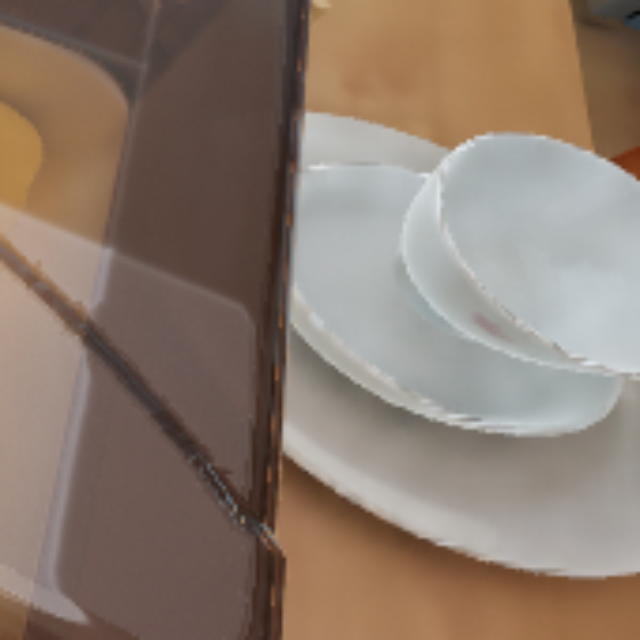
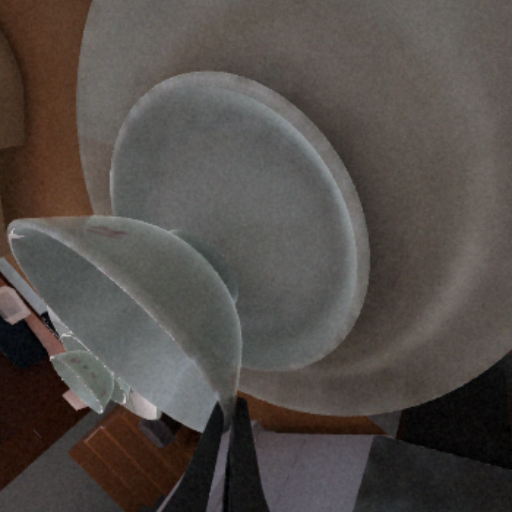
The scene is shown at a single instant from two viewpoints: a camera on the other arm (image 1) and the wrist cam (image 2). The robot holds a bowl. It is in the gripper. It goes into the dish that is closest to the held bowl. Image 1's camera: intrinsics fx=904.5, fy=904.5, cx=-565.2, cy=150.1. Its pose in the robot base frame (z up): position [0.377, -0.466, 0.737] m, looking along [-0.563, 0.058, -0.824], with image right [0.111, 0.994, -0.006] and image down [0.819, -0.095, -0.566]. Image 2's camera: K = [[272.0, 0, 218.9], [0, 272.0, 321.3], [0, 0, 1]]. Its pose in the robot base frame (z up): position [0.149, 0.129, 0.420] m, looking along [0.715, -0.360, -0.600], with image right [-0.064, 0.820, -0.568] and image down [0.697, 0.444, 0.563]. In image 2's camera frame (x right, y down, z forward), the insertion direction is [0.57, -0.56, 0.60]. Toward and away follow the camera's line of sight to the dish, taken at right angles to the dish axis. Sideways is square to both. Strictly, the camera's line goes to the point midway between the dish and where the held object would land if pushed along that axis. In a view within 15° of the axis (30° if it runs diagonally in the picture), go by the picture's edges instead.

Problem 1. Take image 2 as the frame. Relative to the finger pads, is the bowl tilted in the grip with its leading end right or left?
Right
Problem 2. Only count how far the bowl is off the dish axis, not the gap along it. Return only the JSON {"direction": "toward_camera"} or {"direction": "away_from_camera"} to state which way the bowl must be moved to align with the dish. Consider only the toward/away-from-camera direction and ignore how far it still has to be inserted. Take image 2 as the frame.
{"direction": "toward_camera"}
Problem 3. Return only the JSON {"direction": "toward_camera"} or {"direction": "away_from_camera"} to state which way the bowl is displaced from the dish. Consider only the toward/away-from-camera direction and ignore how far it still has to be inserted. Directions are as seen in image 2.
{"direction": "away_from_camera"}
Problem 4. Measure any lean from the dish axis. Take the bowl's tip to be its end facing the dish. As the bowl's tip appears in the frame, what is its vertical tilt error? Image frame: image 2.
Tip tilted up
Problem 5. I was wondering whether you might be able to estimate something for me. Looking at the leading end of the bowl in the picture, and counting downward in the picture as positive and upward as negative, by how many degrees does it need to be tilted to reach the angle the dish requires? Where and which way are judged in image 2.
+5°
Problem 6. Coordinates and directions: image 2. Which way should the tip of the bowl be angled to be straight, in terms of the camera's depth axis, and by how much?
Away from the camera, 6°
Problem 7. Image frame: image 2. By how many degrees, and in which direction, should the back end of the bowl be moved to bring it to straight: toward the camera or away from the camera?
6°, toward the camera
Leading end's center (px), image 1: (448, 289)
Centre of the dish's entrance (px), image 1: (439, 284)
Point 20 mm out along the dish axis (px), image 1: (477, 266)
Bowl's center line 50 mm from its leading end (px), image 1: (559, 253)
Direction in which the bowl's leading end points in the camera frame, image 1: [0.00, 0.46, 0.89]
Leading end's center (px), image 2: (198, 273)
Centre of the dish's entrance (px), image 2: (209, 264)
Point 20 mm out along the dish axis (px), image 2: (185, 282)
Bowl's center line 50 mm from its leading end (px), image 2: (129, 335)
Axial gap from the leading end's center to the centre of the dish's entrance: 0.005 m
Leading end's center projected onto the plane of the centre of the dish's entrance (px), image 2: (203, 269)
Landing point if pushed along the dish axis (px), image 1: (439, 293)
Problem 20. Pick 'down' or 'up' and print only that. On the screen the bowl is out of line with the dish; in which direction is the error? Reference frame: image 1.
down
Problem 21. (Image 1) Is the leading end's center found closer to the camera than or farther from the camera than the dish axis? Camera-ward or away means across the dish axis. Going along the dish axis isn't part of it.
Closer
